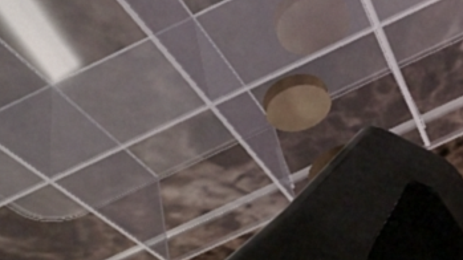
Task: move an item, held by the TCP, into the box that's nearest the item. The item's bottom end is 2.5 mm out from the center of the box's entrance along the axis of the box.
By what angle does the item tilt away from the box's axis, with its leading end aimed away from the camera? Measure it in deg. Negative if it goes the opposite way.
+4.3

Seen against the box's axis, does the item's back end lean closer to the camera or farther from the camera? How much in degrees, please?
Closer, 4.3°

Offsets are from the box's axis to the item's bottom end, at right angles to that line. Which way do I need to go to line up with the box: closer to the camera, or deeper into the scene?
Closer to the camera.

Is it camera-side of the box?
No.
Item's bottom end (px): (343, 163)
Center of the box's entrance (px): (332, 128)
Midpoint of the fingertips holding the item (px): (385, 180)
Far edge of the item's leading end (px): (351, 185)
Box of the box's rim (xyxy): [215, 29, 426, 204]
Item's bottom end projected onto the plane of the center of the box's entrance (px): (338, 151)
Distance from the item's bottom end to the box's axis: 6 mm
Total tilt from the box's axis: 4.3°
